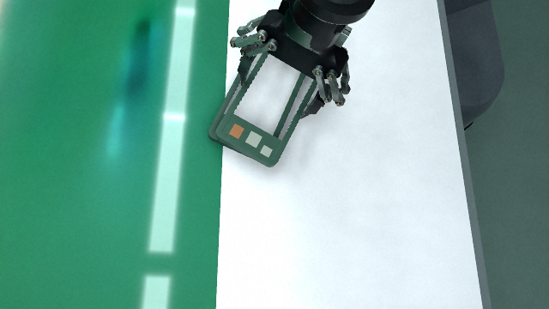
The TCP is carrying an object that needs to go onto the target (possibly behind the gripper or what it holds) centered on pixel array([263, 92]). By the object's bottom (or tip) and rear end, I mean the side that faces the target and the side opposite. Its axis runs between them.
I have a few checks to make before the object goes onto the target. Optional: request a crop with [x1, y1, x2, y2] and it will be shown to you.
[140, 0, 390, 250]
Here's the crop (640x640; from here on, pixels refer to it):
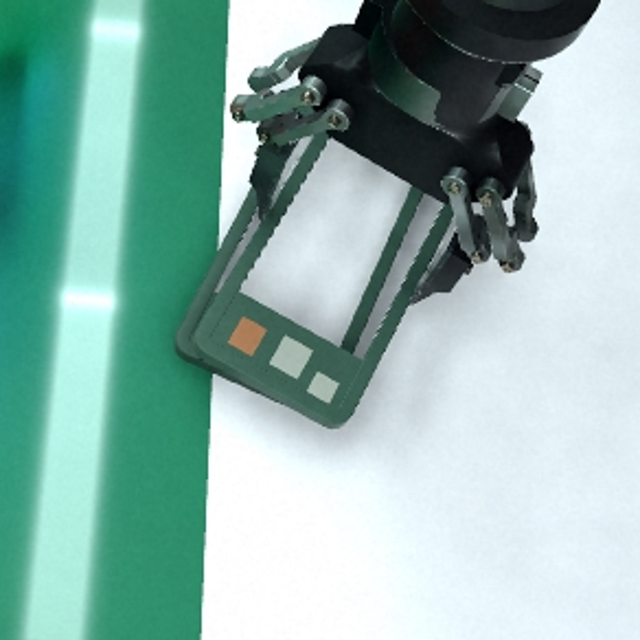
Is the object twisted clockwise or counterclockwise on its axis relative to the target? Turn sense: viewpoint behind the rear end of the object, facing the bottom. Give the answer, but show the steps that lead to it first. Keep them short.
Across its bottom, its midline runs from [269, 211] to [414, 292]
Matched to the target, that would run from [267, 215] to [416, 288]
So it's rolled about 4° clockwise
So: Clockwise
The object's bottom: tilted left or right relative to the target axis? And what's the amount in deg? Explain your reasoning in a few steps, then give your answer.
Bottom at [341, 252]
10 mm back along its center line: [347, 241]
If it were straight, that would be at [346, 241]
The difference has a component of 1.2 px right
At about 2.19 px/mm, that's 1.2 / 2.19 = 0.5 mm
Its rear end leans asin(0.5 / 10) = 3° that way, so its bottom points left
So: Left, 3°
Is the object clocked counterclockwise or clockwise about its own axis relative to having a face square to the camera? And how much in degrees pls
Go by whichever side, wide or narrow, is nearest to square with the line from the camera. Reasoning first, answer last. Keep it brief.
Across its bottom, its midline runs from [269, 211] to [414, 292]
Square to the camera, that would run from [268, 212] to [414, 292]
So it's rolled about 1° clockwise
So: Clockwise, 1°
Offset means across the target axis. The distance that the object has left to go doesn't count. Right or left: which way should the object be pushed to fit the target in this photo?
It should be pushed to the left.
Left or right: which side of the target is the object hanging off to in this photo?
right
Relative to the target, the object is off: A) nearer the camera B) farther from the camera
A
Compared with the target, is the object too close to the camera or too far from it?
Too close
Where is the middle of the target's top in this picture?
[316, 238]
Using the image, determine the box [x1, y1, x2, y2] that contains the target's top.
[168, 77, 446, 417]
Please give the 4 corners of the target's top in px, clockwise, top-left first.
[307, 77], [446, 142], [326, 417], [168, 346]
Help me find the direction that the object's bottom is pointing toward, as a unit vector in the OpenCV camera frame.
[-0.26, 0.37, 0.89]
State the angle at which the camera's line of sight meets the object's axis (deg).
33°
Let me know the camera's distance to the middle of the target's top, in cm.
59.0 cm
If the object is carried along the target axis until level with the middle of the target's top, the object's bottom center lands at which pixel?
[336, 264]
